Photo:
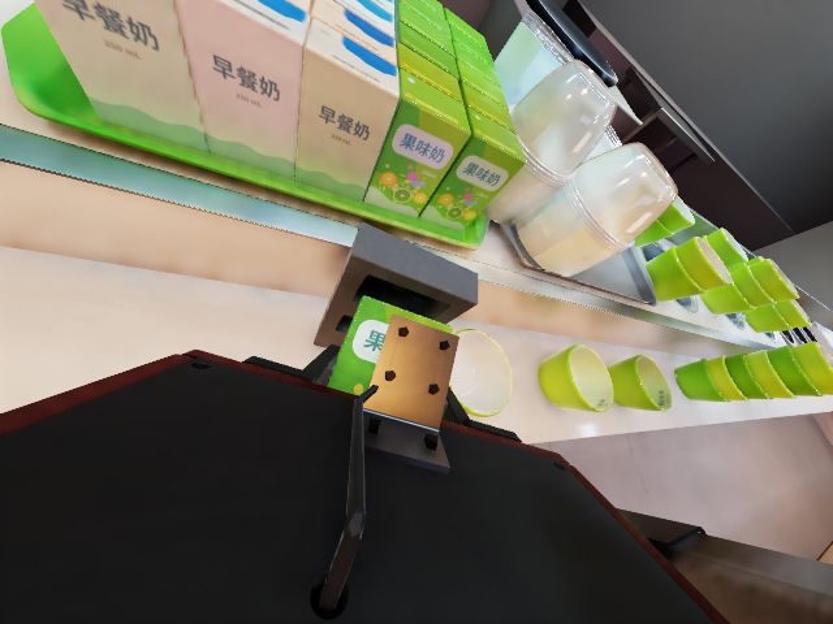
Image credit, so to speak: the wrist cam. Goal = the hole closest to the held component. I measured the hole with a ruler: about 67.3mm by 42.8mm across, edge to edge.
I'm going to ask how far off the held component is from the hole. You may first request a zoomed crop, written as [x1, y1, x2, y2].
[300, 240, 510, 450]
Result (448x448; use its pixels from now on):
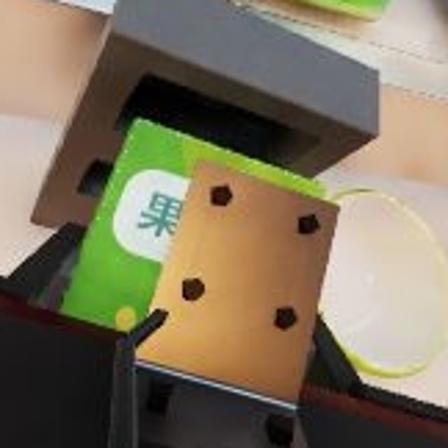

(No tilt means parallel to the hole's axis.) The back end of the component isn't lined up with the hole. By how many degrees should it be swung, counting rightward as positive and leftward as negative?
+7°

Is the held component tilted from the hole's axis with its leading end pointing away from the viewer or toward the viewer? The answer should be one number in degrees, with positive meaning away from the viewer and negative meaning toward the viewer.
1

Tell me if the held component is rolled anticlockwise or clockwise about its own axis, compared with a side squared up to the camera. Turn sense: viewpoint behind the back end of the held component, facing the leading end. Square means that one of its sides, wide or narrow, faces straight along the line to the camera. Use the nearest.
Clockwise

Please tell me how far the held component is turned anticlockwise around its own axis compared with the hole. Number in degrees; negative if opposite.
10

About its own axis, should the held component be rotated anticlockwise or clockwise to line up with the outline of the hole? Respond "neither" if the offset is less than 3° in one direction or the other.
Clockwise
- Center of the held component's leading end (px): [218, 175]
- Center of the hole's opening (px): [214, 134]
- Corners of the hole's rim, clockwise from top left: [143, 70], [325, 139], [267, 181], [110, 129]
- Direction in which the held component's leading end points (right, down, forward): [0.23, -0.84, 0.49]
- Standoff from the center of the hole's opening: 1.59 cm
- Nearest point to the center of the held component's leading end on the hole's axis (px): [208, 173]
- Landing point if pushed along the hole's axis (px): [224, 136]
